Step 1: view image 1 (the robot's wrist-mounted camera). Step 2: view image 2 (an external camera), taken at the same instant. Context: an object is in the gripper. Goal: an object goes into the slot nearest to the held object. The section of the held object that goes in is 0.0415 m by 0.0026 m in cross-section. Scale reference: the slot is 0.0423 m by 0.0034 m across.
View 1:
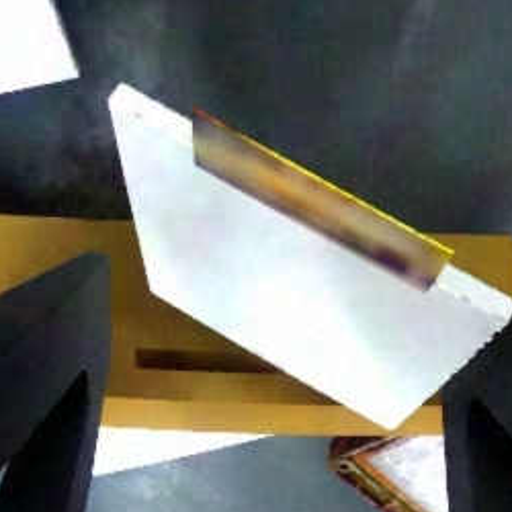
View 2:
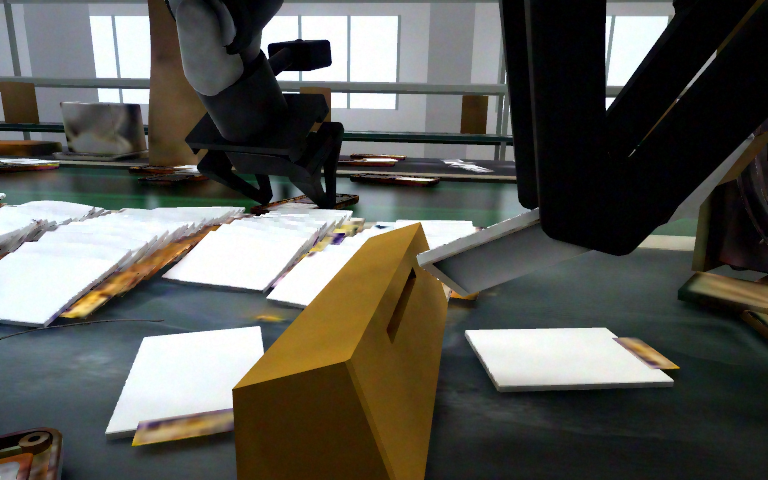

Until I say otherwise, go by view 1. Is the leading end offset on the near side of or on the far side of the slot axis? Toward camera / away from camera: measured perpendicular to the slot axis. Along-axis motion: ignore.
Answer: Near side
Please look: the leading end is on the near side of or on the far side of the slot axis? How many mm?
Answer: 1.9 mm to the near side
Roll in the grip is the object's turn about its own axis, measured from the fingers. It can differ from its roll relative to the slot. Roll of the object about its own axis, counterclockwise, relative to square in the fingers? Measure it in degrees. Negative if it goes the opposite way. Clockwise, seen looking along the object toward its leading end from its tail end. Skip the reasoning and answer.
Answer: -27
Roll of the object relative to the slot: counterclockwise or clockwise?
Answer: Clockwise
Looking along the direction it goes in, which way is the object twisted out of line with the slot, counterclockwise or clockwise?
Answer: It's twisted 30° clockwise out of line.
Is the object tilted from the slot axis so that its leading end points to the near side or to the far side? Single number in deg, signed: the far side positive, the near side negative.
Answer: 6
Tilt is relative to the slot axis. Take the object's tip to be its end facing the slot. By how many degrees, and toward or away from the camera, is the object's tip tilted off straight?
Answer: 6 degrees, away from the camera.
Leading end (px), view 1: x=272, y=355
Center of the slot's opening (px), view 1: x=269, y=363
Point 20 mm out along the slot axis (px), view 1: x=278, y=319
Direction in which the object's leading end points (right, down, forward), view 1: [-0.09, 0.44, 0.89]
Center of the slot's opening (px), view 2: x=404, y=298
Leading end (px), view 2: x=441, y=280
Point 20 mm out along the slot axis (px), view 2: x=488, y=275
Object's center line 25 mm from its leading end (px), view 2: x=549, y=238
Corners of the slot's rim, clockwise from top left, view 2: x=412, y=266, x=416, y=277, x=391, y=345, x=386, y=329
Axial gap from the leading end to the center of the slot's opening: 9.6 mm
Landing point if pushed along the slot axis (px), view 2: x=401, y=291
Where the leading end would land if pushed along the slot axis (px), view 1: x=268, y=375
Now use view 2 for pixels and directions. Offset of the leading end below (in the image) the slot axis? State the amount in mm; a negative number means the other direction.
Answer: -1.8
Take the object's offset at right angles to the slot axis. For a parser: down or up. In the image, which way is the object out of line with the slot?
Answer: up
